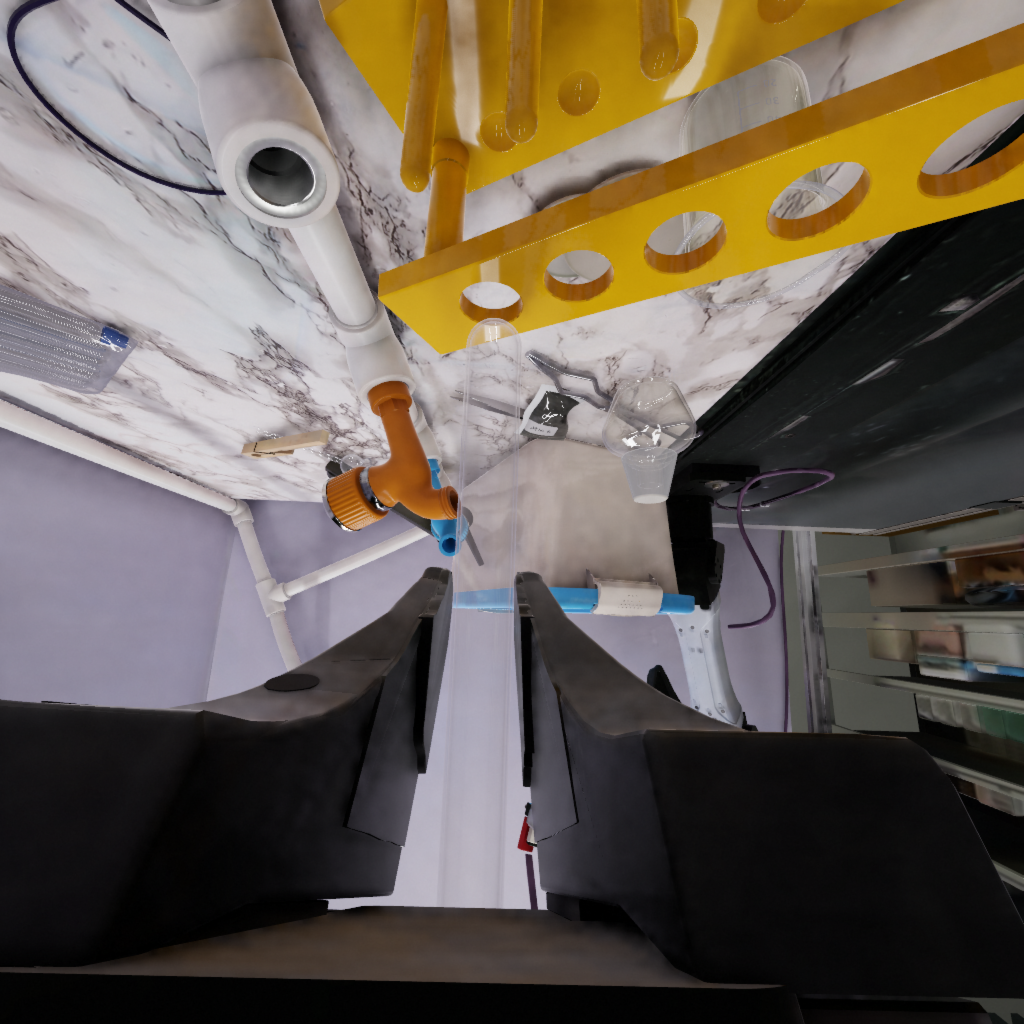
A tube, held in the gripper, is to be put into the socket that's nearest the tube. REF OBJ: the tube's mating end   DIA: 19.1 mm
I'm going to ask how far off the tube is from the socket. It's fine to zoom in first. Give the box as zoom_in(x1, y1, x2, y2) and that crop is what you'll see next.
zoom_in(370, 250, 630, 510)
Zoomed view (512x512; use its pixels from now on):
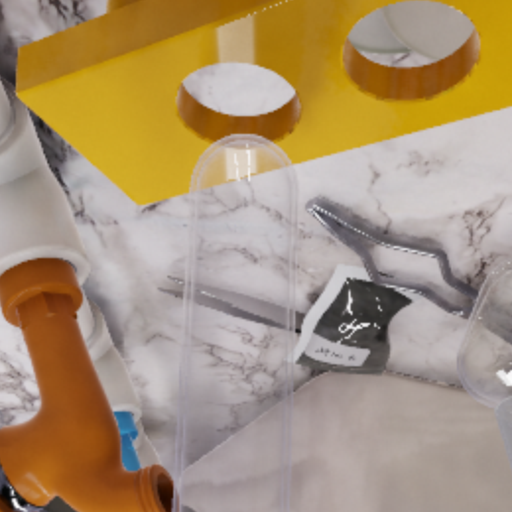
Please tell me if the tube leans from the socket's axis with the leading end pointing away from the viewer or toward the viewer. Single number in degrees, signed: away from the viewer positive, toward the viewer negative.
-4
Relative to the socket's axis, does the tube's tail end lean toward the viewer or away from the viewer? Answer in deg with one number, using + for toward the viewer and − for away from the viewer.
-4
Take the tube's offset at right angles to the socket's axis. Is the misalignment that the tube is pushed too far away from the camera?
Yes
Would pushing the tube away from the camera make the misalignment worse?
Yes
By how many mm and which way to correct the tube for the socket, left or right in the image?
1.9 mm left
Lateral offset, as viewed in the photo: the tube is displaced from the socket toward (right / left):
Right
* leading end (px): (246, 142)
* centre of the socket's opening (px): (238, 108)
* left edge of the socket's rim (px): (175, 103)
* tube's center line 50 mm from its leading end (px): (235, 411)
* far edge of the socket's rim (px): (236, 147)
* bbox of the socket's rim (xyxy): [175, 63, 298, 147]
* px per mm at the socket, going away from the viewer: 3.8
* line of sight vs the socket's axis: 52°
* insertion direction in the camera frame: [0.03, -0.97, 0.22]
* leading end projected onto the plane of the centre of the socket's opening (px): (248, 120)
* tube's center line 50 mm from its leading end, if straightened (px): (234, 404)
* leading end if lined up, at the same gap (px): (237, 131)
